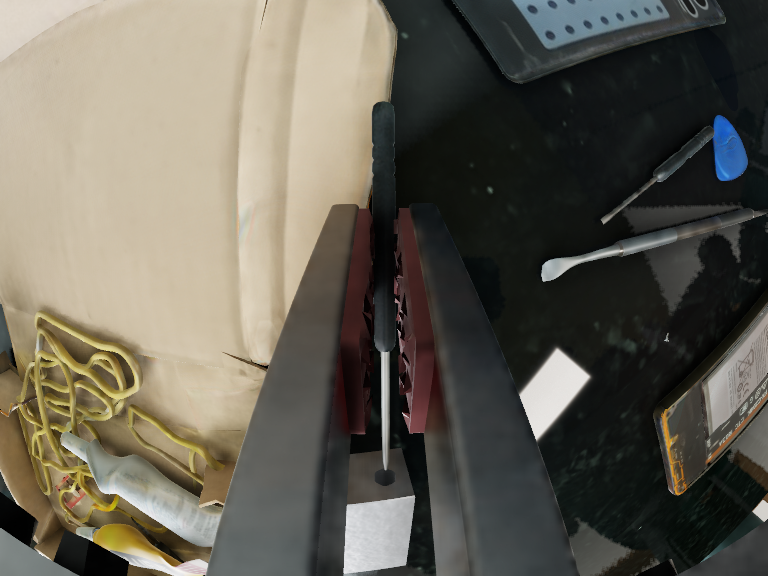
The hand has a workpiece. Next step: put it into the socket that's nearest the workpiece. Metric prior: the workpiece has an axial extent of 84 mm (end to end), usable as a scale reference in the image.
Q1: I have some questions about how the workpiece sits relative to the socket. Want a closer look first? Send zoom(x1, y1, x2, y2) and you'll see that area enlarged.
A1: zoom(280, 330, 450, 500)
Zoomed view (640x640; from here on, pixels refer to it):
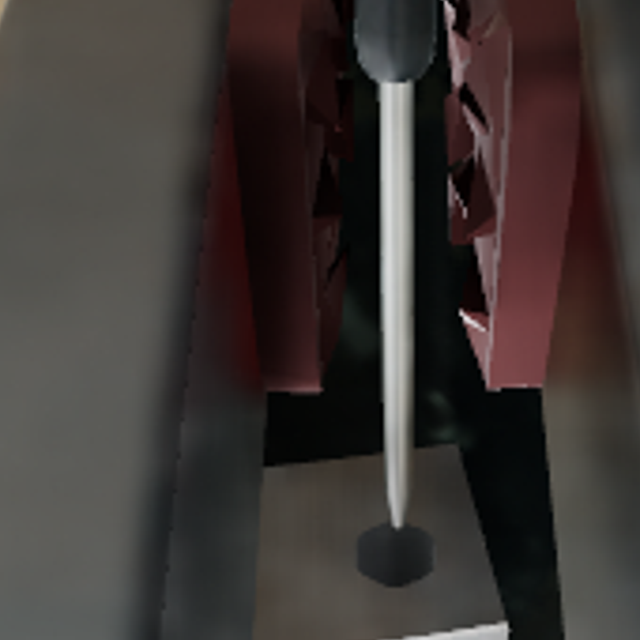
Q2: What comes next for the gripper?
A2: Swing the workpiece's tail end 16.9° toward the camera, pivoting on its leading end. Shift the workpiece 1.7 mm toward the camera. Then guide it straight in.
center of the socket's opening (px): [395, 553]
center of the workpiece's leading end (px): [399, 524]
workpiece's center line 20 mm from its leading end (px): [396, 261]
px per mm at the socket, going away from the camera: 12.2
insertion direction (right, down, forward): [0.00, 0.90, 0.44]
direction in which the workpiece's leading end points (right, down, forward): [0.01, 0.99, 0.16]
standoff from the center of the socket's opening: 1.0 mm
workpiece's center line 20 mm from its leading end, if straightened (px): [400, 320]
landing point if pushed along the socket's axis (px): [399, 532]
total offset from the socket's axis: 1.7 mm
